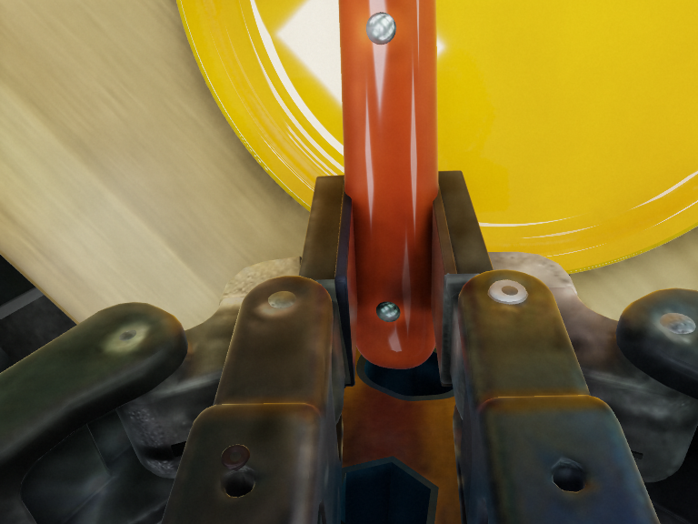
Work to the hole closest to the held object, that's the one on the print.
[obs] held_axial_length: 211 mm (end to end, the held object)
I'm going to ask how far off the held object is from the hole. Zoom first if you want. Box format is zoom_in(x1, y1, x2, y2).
zoom_in(200, 70, 540, 410)
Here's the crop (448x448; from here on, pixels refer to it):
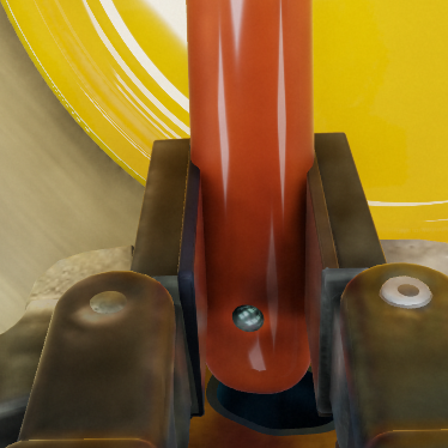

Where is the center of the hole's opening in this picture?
(278, 394)

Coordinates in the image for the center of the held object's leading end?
(258, 384)

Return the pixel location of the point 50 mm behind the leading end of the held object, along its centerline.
(248, 76)

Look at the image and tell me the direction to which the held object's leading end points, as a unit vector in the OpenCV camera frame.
[0.06, 0.88, 0.47]

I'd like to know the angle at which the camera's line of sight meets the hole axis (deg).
51 degrees

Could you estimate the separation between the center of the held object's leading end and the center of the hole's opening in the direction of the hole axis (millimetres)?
1.7 mm

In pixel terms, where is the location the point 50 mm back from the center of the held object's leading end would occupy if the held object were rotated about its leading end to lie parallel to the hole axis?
(278, 77)

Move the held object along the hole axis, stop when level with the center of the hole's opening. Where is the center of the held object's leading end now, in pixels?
(257, 393)

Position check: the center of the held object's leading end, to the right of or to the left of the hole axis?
left

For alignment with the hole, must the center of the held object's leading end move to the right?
yes
